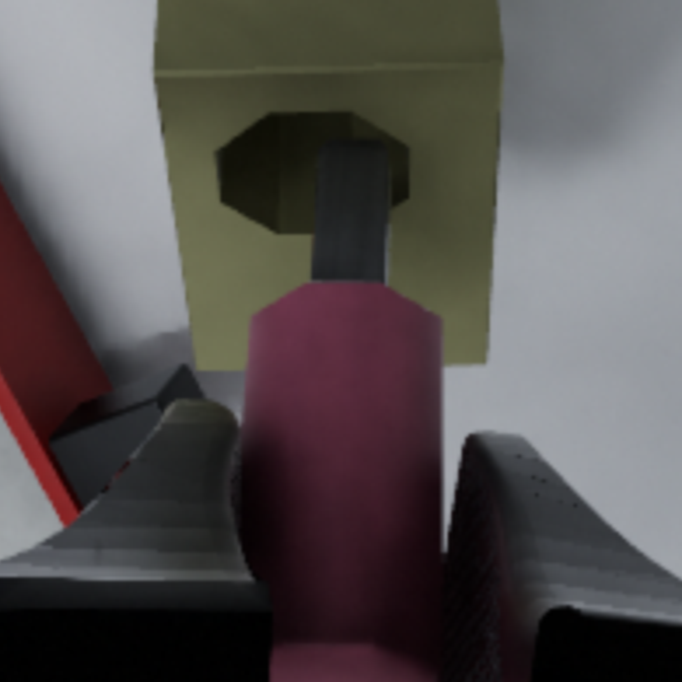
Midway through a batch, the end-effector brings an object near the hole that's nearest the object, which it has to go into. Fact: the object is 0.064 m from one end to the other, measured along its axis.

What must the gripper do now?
Swing the object's rear end 3.1° right, pivoting on its leading end. Shift the object 5 mm left and 4 mm away from the camera. Then push it straight in.
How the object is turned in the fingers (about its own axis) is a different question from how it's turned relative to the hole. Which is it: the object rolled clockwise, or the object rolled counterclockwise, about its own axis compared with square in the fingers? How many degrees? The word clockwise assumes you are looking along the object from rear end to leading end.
Counterclockwise, 6.5°
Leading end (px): [355, 153]
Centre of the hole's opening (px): [313, 175]
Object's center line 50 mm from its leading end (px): [339, 555]
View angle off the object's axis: 51.1°
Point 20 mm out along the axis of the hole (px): [314, 317]
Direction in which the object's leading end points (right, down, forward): [0.07, -0.75, 0.66]
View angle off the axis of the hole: 50.8°
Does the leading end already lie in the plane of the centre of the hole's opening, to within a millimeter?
Yes
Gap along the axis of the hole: 0 mm
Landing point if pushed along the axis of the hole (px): [355, 152]
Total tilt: 3.2°
